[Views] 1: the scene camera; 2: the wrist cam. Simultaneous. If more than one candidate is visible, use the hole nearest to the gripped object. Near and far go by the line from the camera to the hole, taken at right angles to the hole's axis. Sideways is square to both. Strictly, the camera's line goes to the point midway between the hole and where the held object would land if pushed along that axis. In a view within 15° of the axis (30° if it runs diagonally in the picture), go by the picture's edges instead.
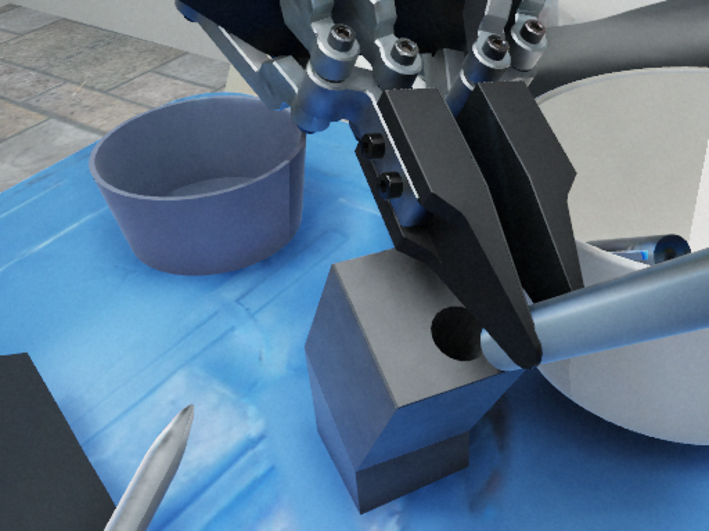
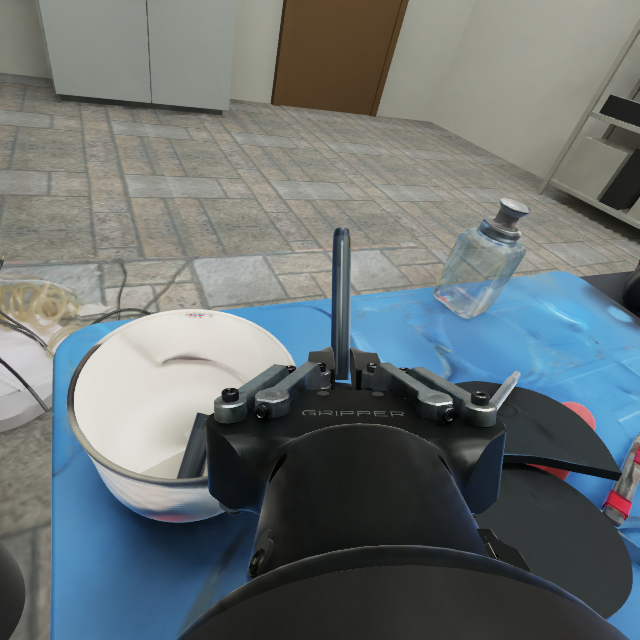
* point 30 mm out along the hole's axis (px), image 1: (510, 260)

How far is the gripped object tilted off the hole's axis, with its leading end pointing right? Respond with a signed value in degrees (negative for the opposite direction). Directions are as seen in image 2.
8
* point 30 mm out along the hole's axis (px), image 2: (358, 340)
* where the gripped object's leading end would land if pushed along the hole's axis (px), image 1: (498, 350)
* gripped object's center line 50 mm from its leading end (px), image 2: (341, 295)
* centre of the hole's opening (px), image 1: (460, 333)
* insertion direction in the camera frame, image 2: [-0.13, 0.97, 0.22]
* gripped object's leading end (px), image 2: (340, 379)
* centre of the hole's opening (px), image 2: (351, 390)

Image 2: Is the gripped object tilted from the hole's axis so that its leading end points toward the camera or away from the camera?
toward

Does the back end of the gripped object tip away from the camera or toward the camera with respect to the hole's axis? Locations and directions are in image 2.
away
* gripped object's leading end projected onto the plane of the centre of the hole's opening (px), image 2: (339, 385)
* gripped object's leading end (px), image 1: (504, 342)

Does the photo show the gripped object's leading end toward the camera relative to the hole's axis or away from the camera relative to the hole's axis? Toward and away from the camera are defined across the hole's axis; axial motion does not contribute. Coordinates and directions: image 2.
away

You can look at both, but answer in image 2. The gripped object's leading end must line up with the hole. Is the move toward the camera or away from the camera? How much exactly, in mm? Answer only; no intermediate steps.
toward, 5 mm
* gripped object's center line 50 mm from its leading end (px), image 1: (686, 293)
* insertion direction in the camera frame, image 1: [-0.19, 0.51, 0.84]

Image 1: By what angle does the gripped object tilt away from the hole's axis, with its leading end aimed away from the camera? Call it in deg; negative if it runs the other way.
5

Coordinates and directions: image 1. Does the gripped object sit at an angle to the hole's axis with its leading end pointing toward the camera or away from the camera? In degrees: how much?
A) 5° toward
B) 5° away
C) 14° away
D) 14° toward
B
